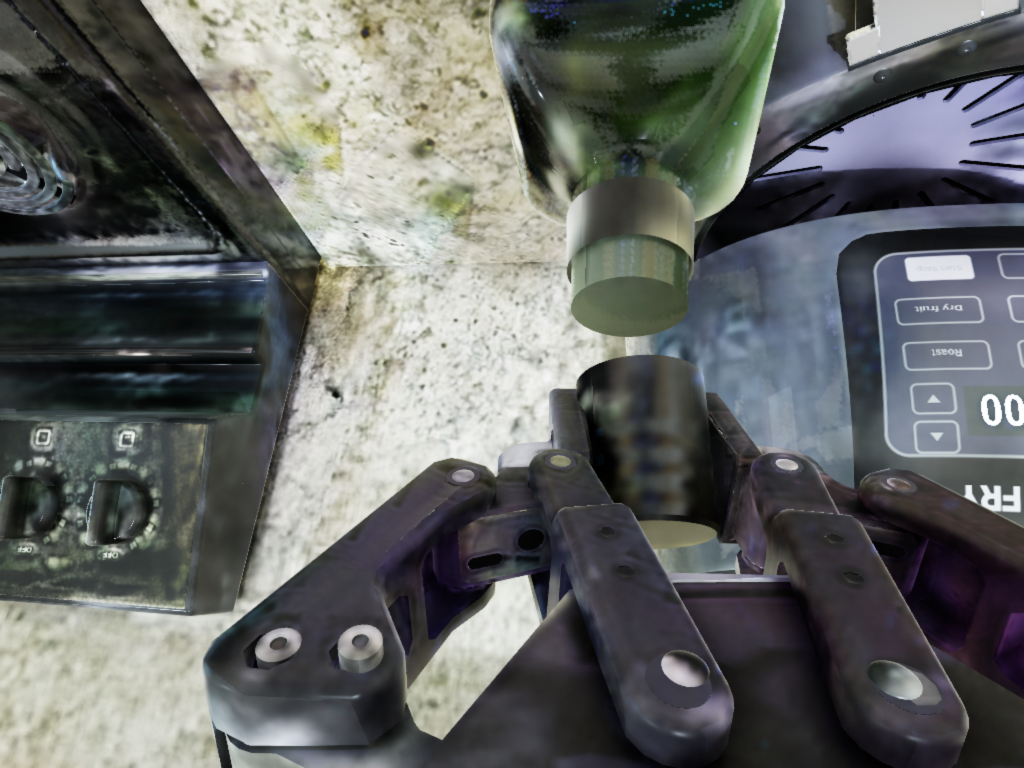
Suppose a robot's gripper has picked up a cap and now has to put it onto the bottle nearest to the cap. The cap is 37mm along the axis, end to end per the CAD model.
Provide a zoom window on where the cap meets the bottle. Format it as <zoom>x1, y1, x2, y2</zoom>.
<zoom>460, 260, 890, 690</zoom>
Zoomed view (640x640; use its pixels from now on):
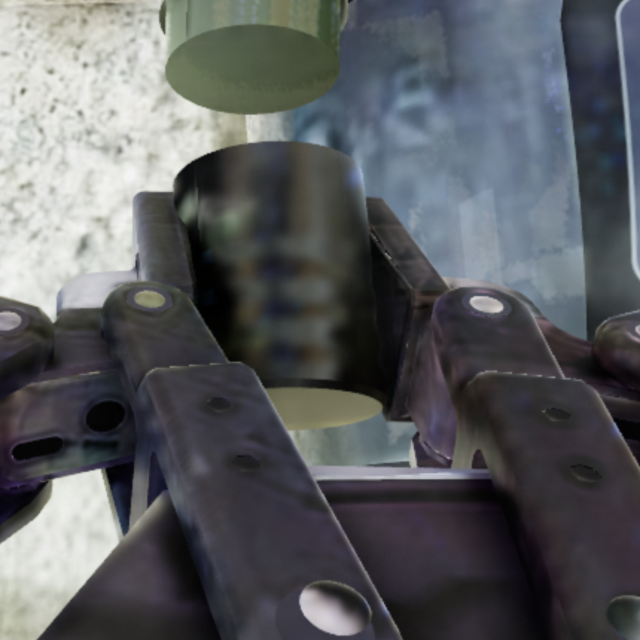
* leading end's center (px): (266, 184)
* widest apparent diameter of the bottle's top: 176 px
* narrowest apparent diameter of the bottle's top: 91 px
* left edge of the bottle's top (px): (164, 74)
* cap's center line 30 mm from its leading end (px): (278, 362)
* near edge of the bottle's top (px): (250, 23)
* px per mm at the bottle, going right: 6.4
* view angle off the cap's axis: 65°
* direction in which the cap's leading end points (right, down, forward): [0.02, -0.90, 0.43]
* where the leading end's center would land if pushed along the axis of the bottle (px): (266, 112)
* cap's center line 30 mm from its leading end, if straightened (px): (265, 363)
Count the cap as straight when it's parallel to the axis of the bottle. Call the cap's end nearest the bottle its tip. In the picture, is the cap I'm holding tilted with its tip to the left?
Yes
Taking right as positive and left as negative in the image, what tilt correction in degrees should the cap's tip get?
4°
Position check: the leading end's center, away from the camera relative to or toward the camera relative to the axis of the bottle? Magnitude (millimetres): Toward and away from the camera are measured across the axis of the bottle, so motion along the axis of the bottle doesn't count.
away, 12.9 mm
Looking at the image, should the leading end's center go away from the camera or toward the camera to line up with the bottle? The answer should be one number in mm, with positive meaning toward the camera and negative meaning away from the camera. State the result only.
12.9
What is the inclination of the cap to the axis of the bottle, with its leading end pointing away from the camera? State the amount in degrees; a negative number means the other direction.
1
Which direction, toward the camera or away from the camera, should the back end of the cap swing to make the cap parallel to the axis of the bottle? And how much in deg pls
away, 1°
